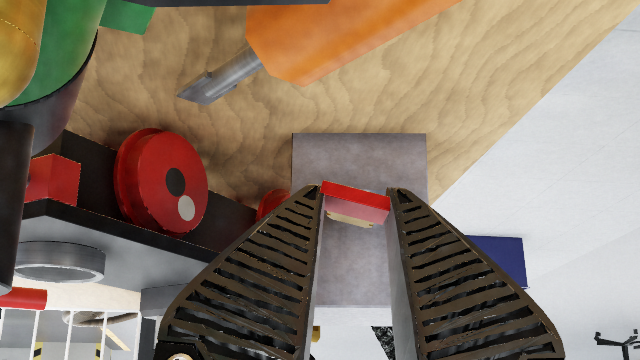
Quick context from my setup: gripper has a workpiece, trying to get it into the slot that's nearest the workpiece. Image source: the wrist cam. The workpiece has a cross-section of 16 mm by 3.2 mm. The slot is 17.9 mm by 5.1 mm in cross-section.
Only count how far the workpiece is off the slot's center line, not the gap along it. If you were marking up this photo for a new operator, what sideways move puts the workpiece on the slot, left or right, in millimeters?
Right, 1 mm
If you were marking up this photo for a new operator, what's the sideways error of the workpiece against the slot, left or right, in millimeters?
Left, 1 mm
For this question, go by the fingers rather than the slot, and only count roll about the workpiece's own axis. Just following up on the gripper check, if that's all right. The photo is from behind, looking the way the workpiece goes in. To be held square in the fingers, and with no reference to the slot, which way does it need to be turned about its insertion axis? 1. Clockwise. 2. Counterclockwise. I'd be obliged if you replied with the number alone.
2
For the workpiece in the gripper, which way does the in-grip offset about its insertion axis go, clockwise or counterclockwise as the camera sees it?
clockwise
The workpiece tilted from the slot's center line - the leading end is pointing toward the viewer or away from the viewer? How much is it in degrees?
away, 5°
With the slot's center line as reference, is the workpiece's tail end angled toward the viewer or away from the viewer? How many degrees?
toward, 5°
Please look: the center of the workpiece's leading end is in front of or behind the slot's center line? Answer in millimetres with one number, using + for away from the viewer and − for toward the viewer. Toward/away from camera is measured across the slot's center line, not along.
-9
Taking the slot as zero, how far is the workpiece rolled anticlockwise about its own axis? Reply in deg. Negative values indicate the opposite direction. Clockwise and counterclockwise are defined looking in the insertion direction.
-14
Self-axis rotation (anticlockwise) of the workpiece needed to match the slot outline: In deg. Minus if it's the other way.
14
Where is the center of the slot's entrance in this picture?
(355, 198)
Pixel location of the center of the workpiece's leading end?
(349, 219)
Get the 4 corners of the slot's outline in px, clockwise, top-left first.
(322, 189), (388, 189), (388, 207), (322, 207)
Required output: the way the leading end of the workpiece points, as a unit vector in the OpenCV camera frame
[-0.01, 0.24, 0.97]
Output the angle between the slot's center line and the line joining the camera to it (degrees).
18°
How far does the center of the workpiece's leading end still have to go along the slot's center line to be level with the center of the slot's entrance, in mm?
10 mm
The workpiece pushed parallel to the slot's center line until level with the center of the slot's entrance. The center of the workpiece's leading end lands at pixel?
(349, 229)
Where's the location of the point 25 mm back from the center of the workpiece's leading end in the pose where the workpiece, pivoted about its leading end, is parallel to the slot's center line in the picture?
(352, 188)
